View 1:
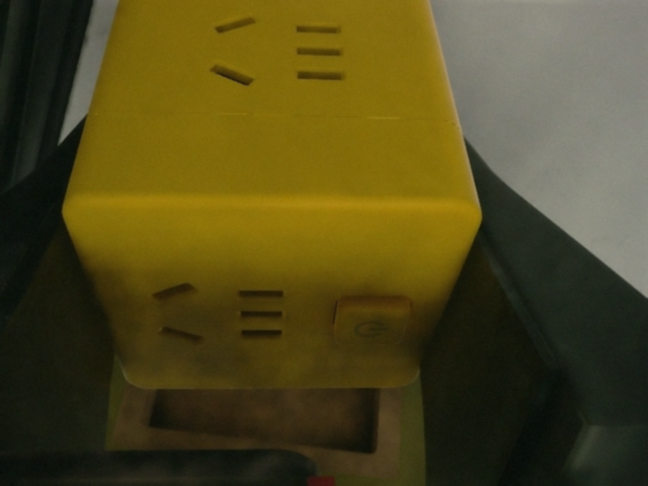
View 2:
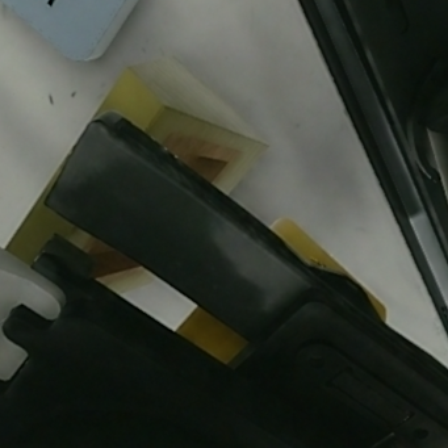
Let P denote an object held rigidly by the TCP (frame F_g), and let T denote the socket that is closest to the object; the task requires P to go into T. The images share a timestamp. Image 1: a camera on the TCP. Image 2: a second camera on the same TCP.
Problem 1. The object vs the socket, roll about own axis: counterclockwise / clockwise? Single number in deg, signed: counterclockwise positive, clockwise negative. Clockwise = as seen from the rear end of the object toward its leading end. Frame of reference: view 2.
8
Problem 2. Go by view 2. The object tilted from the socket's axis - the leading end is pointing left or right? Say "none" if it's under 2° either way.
Left
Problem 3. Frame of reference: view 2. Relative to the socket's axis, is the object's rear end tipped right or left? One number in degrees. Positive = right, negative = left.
4
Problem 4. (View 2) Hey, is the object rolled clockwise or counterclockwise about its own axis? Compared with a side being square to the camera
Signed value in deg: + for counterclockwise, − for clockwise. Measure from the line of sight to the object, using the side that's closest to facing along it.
28
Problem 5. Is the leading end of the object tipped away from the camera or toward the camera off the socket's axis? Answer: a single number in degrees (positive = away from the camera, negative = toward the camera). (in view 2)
-7
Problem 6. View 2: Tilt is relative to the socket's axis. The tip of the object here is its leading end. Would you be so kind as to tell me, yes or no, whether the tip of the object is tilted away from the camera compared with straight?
No
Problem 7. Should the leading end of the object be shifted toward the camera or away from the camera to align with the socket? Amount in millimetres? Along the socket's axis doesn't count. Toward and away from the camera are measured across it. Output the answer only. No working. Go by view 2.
Away, 0.3 mm
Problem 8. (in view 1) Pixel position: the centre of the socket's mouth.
[274, 331]
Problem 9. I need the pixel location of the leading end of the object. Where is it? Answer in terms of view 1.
[274, 275]
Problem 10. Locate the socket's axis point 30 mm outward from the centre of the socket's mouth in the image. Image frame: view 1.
[275, 285]
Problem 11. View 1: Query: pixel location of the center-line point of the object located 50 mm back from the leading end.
[277, 113]
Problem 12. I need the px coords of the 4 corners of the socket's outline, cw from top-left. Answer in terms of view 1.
[187, 227], [388, 252], [376, 454], [138, 425]
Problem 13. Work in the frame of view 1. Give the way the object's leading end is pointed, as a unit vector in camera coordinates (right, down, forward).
[-0.07, 0.61, 0.79]
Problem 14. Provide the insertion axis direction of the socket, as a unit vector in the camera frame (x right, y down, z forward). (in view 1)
[-0.07, 0.50, 0.86]
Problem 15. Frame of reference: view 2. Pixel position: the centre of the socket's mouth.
[152, 219]
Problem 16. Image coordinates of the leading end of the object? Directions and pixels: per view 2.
[215, 286]
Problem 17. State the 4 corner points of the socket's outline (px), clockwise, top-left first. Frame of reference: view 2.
[167, 149], [229, 161], [141, 266], [61, 287]
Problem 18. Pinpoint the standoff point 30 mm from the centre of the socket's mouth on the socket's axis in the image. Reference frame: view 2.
[205, 275]
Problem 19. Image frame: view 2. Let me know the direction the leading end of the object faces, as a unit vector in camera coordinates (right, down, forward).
[-0.74, -0.67, -0.03]
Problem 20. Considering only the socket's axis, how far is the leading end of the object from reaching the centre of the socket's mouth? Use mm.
35.8 mm
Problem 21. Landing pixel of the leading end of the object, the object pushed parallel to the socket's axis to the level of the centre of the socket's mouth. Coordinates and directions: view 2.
[151, 219]
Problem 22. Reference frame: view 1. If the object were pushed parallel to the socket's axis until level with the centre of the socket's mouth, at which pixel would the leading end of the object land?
[273, 332]
